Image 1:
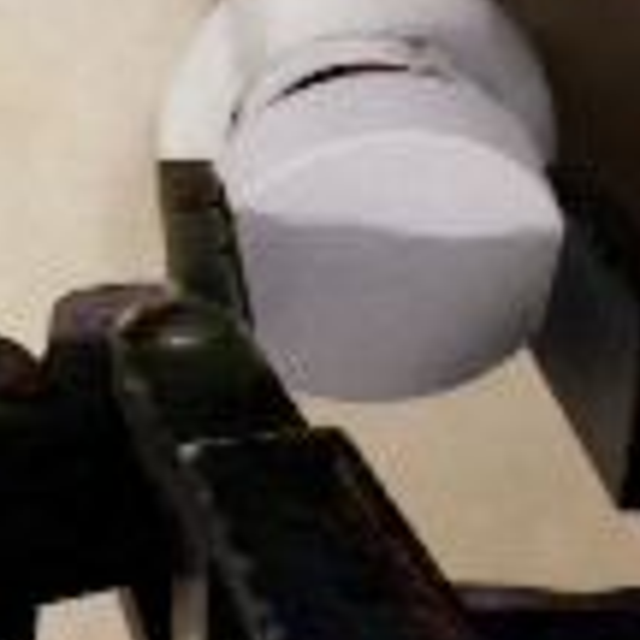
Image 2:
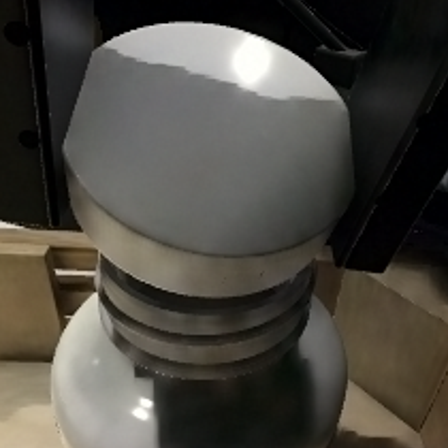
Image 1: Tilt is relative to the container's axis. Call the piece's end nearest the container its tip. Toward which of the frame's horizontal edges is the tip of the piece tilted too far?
Toward the top edge
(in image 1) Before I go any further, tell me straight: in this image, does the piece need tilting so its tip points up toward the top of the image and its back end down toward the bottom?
No
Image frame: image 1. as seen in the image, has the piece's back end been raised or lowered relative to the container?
it's been lowered.
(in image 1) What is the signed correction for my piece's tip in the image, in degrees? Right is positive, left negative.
6°
